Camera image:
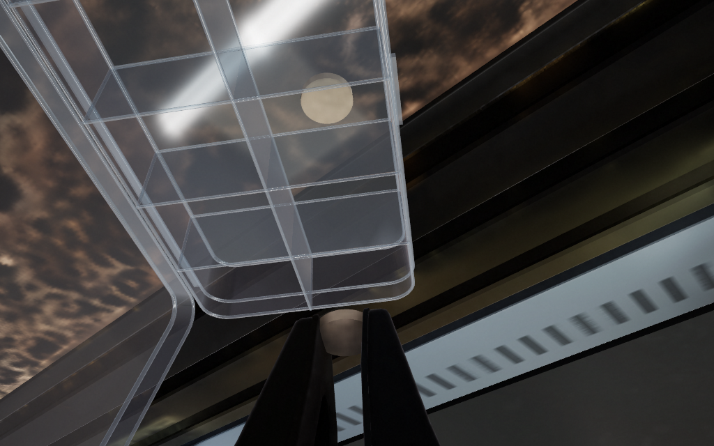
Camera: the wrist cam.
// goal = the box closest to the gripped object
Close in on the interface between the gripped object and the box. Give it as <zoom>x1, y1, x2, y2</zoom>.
<zoom>200, 120, 460, 380</zoom>
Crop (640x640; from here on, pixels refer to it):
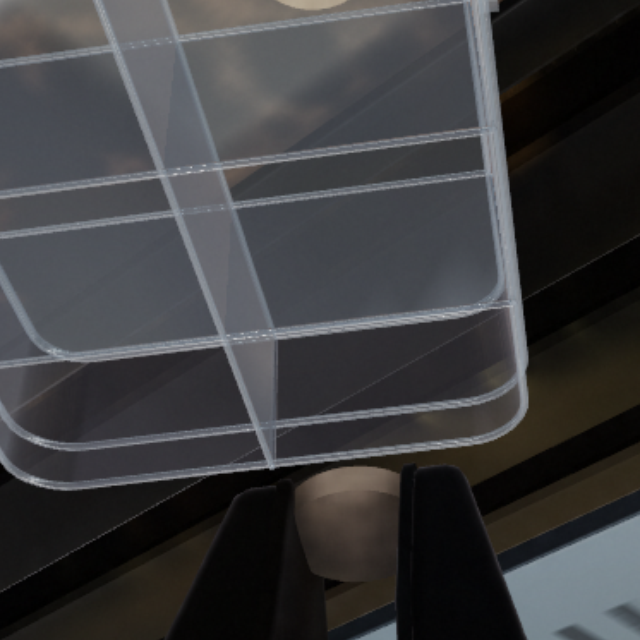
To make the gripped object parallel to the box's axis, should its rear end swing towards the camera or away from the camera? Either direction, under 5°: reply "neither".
Away
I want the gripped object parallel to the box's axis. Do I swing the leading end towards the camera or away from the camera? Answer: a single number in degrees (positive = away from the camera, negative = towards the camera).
-6.7
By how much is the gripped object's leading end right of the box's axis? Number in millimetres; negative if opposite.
0.1
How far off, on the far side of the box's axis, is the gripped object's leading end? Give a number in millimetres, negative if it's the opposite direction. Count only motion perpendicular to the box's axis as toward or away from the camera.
-1.6
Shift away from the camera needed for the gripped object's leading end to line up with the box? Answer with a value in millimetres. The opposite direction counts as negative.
1.6
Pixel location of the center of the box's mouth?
[347, 242]
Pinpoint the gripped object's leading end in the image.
[357, 501]
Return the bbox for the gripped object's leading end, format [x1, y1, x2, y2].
[285, 453, 429, 545]
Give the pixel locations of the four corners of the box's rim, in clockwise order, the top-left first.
[167, 176], [488, 133], [508, 300], [227, 335]
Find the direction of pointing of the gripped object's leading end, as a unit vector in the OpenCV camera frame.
[-0.03, -0.66, 0.75]
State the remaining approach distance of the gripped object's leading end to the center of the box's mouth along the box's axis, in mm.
30.6 mm
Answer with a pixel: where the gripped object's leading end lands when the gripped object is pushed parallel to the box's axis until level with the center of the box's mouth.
[348, 231]
